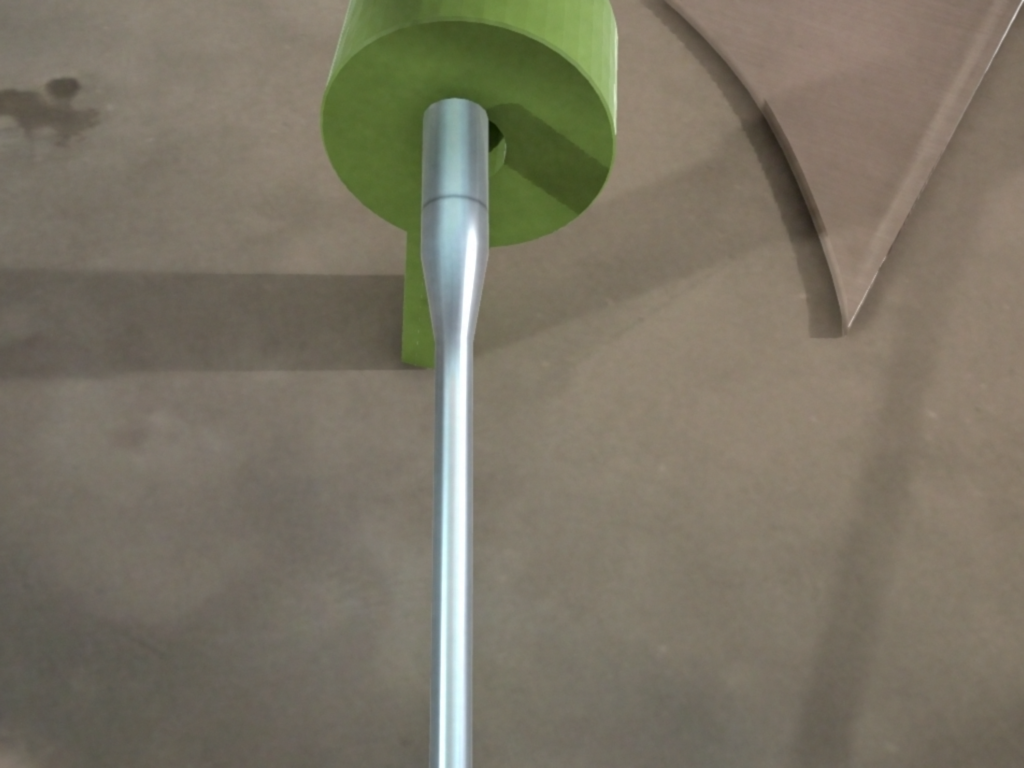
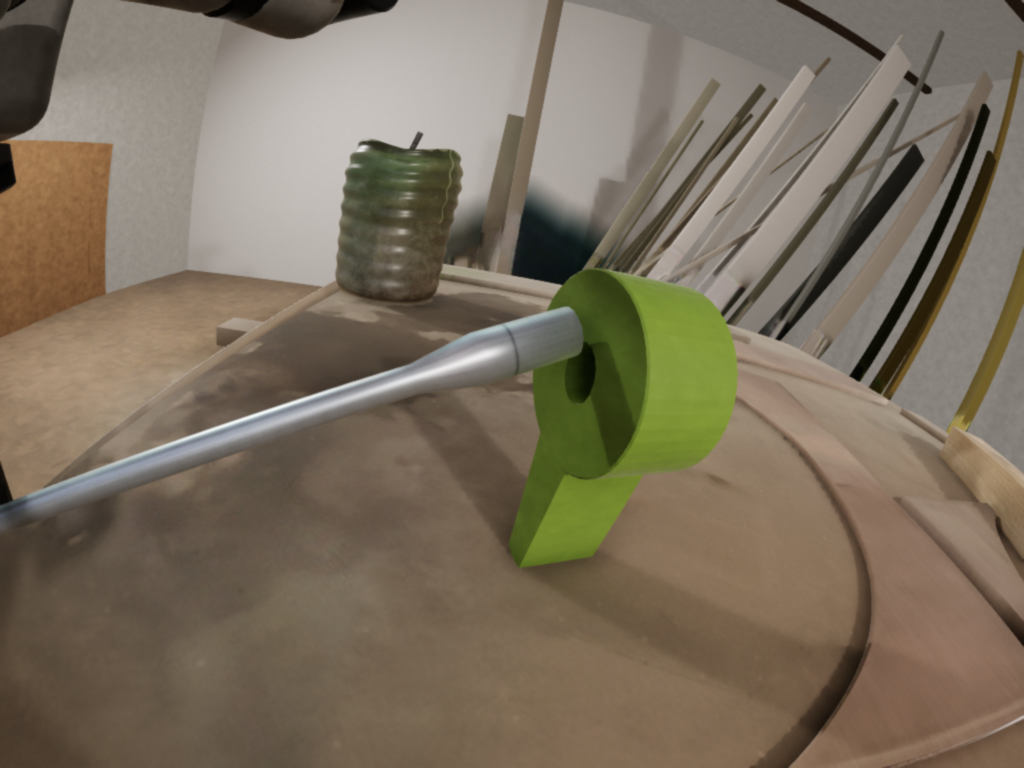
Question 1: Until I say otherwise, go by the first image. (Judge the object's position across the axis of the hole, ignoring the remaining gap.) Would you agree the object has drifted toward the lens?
Yes

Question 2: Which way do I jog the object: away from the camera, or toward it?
away

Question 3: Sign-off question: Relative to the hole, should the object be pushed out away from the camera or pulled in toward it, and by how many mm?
Out away from the camera, 11.9 mm

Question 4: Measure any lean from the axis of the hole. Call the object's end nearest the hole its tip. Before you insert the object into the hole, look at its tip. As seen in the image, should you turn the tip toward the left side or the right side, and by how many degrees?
The right side, 7 degrees

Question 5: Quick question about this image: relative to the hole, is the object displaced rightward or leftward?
It's displaced leftward.

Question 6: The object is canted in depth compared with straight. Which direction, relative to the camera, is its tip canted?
Toward the camera

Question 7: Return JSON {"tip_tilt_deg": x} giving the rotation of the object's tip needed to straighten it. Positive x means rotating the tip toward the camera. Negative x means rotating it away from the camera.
{"tip_tilt_deg": -20}
